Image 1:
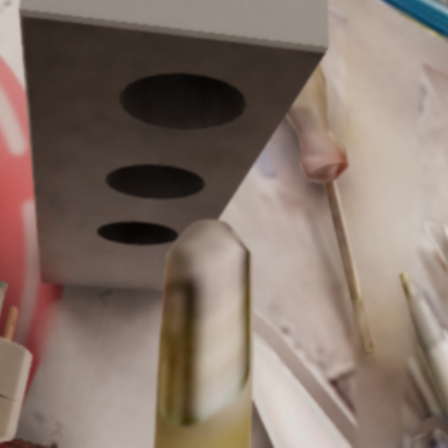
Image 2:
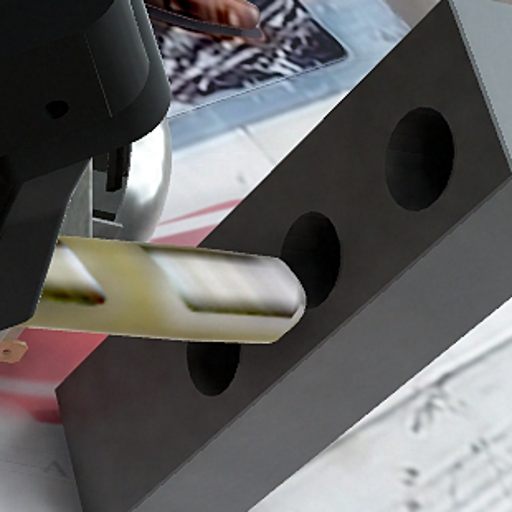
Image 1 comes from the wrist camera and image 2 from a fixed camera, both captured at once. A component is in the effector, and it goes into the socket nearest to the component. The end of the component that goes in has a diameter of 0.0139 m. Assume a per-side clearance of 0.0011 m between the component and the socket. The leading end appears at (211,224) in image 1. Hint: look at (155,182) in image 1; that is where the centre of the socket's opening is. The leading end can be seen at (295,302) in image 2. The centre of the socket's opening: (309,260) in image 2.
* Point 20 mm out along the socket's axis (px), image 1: (149,303)
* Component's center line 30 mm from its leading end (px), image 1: (203,416)
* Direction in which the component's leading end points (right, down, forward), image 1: [0.03, -0.95, 0.30]
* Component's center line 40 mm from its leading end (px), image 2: (77,284)
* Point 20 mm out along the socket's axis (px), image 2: (209,249)
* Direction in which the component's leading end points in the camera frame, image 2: [0.84, 0.07, 0.54]
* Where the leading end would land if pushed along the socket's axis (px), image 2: (328,305)
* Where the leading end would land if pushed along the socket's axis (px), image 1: (212,185)
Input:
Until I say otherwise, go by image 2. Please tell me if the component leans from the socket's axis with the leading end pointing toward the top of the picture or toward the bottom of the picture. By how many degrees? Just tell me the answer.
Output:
Up, 1°
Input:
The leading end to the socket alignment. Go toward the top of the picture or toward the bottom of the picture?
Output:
Up
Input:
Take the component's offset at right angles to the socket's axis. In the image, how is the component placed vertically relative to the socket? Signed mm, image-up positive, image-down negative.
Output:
-6.9 mm
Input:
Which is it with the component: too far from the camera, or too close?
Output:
Too close to the camera, 6.1 mm.
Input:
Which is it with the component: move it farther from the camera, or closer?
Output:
Move it farther from the camera, 6.1 mm.
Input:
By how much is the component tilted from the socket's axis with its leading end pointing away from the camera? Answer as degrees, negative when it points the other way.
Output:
-1
